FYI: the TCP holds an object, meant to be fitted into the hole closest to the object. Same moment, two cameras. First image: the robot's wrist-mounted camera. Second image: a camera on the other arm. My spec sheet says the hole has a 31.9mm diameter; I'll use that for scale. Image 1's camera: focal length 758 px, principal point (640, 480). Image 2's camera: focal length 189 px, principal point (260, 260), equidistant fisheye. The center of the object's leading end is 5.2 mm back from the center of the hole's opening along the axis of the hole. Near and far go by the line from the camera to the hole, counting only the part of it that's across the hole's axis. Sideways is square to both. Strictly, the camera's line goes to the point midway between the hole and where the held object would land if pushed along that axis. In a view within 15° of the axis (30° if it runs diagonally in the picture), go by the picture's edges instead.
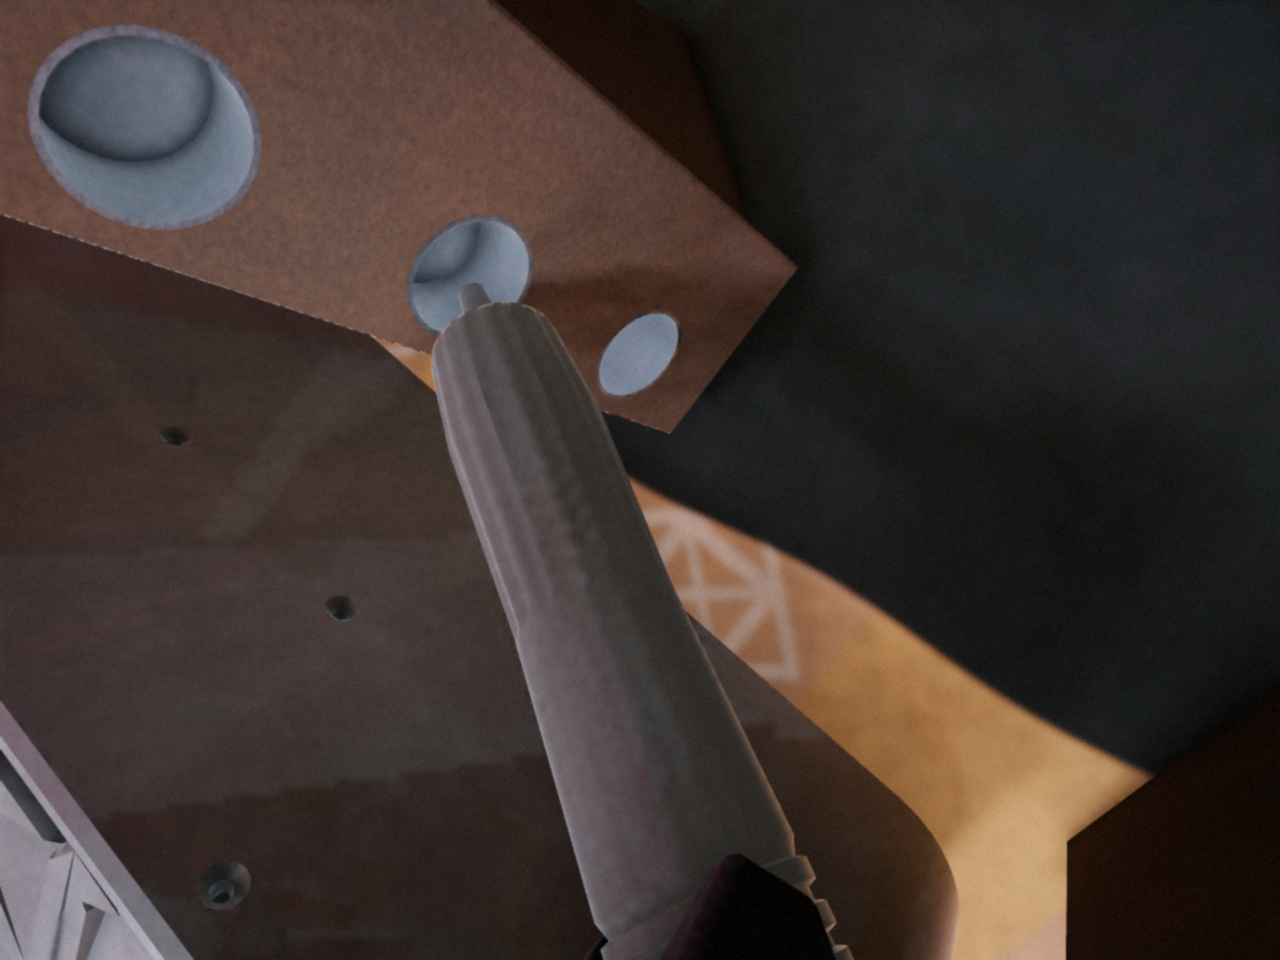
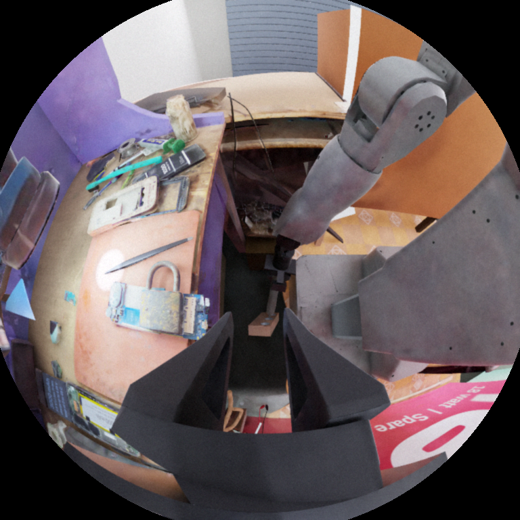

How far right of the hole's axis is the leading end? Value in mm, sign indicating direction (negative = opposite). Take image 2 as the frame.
1.5

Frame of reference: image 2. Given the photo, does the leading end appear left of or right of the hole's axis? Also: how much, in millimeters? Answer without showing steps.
1.5 mm right

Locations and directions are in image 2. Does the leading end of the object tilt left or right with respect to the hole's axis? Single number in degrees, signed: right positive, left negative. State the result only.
-11

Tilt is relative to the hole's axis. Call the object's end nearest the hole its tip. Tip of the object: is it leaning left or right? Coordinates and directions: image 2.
Left.

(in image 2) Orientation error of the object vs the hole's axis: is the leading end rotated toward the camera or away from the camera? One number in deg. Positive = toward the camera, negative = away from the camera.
-10

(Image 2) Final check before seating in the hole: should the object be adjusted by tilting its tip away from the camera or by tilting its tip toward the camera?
It should be adjusted by tilting its tip 10° toward the camera.

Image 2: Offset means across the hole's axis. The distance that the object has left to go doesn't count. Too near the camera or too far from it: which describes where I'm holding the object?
Too near the camera.

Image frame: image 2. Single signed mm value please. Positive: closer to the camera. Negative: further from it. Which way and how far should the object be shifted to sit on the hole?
-2.1
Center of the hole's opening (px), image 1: (472, 280)
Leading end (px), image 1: (473, 294)
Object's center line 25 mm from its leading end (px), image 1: (499, 364)
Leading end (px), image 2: (269, 317)
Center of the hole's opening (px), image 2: (268, 318)
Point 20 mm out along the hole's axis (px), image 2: (268, 313)
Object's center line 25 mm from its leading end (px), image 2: (270, 311)
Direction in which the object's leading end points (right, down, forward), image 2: [-0.16, 0.98, 0.11]
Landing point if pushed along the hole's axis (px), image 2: (269, 318)
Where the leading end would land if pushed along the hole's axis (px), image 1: (463, 283)

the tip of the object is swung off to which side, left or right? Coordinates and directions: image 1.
right

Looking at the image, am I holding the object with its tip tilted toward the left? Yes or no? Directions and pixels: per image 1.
No
